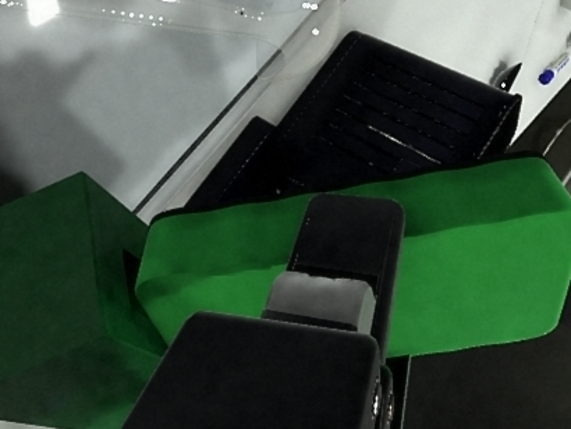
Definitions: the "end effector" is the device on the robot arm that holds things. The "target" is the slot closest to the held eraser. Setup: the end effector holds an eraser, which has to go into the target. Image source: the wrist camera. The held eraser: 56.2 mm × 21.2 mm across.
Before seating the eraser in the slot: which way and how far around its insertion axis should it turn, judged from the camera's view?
counterclockwise 14.6°
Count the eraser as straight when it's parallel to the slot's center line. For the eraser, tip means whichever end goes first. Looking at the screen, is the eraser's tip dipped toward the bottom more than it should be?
No
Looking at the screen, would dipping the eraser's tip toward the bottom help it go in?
Yes
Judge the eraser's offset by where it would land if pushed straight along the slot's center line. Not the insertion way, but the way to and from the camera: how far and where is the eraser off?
19.4 mm too close to the camera
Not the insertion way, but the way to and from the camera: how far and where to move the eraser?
19.4 mm farther from the camera
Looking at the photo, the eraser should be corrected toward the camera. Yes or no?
No
